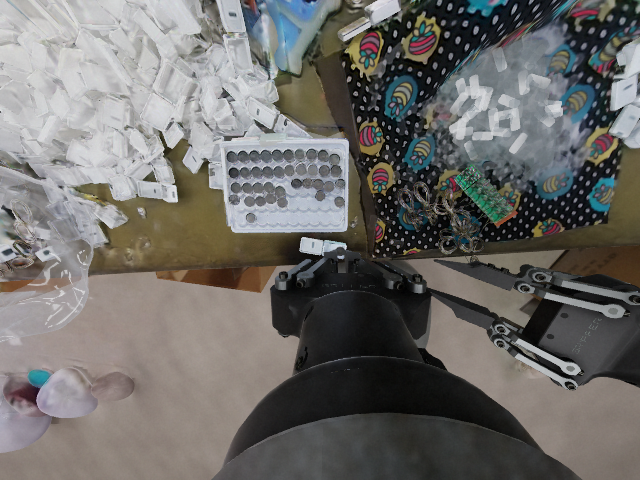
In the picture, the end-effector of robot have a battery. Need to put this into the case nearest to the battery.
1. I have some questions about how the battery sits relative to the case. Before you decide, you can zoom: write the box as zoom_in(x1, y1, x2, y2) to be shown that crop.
zoom_in(290, 220, 390, 320)
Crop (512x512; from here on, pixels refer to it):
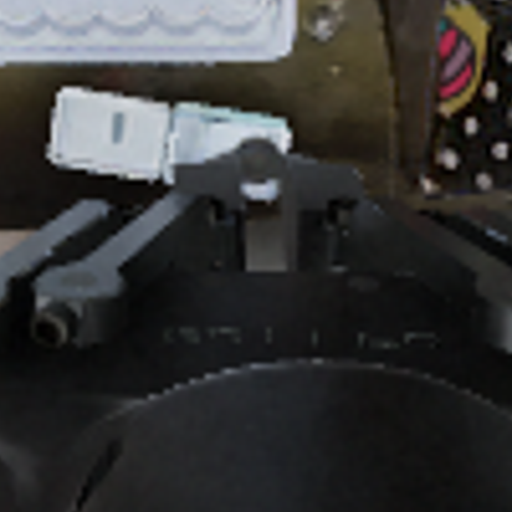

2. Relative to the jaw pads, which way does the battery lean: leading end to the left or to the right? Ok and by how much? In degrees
Unclear from this view: somewhere between 40 degrees left and 45 degrees right. I'd look again from closer, or from another side.

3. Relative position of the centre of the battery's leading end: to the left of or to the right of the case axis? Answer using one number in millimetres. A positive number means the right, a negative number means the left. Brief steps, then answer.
Leading end at x=256, y=157, case at x=226, y=156
Gap along the axis ≈ 11.8 mm
Pushed straight in, it lands at x=253, y=141
Its miss has a component of 29.0 px to the right
Scale that way ≈ 4.28 px/mm
Offset = 29.0 / 4.28 = 6.8 mm
Answer: +6.8
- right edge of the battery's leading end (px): x=282, y=154
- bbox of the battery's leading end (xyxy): [230, 133, 282, 179]
